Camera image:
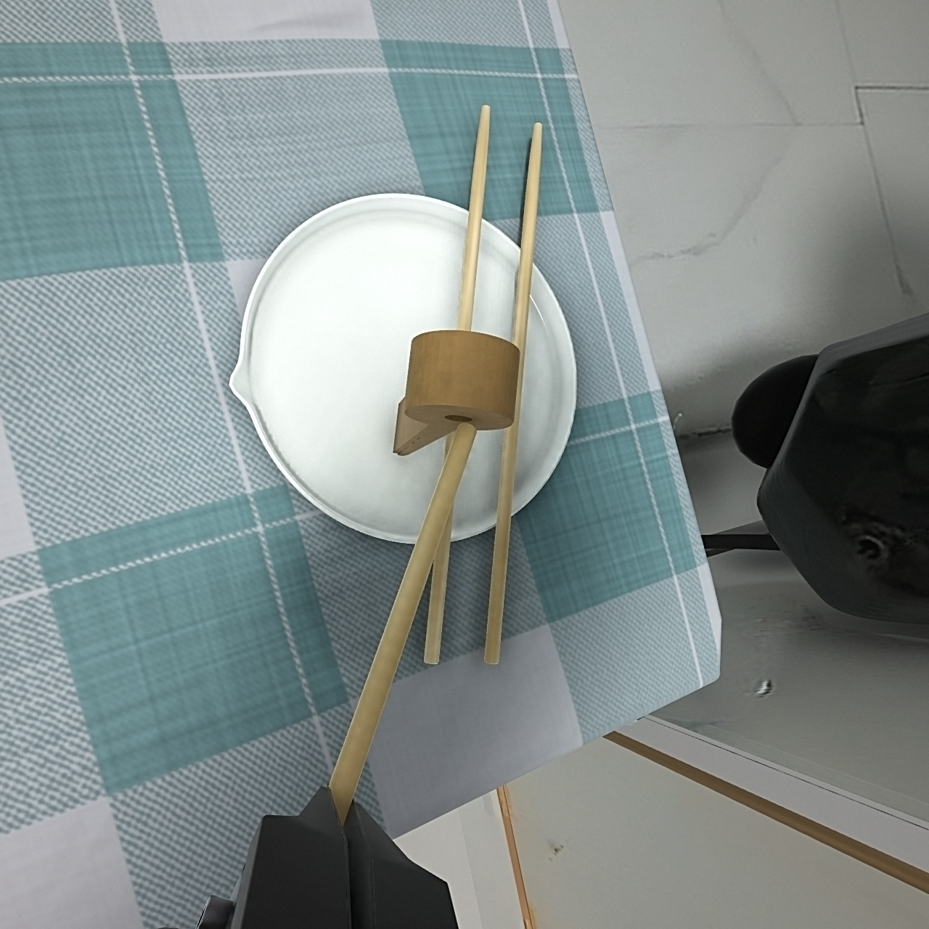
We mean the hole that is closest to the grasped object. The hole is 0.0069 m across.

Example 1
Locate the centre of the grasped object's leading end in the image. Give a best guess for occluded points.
[467, 427]
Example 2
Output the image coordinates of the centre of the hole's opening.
[458, 418]
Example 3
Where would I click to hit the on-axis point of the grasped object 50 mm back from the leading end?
[403, 611]
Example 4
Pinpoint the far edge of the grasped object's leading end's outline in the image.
[466, 433]
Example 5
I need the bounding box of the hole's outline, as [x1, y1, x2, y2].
[444, 415, 472, 421]
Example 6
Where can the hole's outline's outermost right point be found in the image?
[472, 419]
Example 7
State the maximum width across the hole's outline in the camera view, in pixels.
28 px
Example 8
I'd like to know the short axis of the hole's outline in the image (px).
6 px
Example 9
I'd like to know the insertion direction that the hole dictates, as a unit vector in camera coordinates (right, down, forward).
[0.10, -0.98, 0.15]
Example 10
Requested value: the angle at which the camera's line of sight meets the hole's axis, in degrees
78°
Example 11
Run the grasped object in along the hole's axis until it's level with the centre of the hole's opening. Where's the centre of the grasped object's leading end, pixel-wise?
[468, 419]
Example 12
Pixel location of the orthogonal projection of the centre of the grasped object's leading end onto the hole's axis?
[457, 426]
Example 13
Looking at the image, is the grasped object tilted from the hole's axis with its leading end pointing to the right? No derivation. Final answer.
yes
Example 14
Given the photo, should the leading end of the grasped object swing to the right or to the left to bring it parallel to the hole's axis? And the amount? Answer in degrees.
left, 11°
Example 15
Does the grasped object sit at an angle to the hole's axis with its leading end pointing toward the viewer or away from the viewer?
away
